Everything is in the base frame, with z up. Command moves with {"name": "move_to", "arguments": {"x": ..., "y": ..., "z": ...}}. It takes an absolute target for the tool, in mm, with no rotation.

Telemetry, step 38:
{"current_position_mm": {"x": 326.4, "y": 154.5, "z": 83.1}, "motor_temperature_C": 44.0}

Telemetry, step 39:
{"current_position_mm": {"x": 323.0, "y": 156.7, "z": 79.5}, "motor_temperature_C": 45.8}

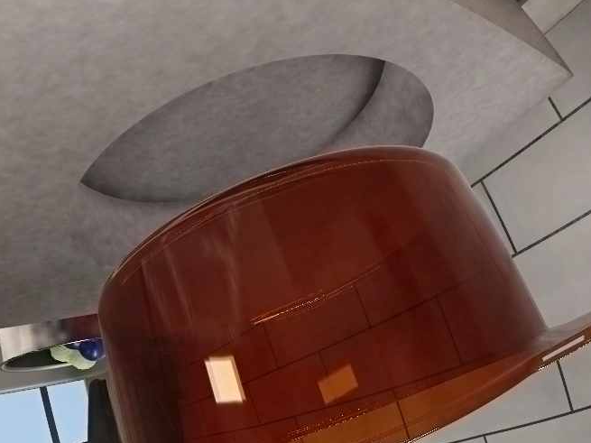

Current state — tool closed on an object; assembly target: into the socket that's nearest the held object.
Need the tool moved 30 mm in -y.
{"name": "move_to", "arguments": {"x": 323.0, "y": 126.7, "z": 79.5}}
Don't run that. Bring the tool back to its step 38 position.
{"name": "move_to", "arguments": {"x": 326.4, "y": 154.5, "z": 83.1}}
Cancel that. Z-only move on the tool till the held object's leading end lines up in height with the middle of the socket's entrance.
{"name": "move_to", "arguments": {"x": 323.0, "y": 156.7, "z": 63.7}}
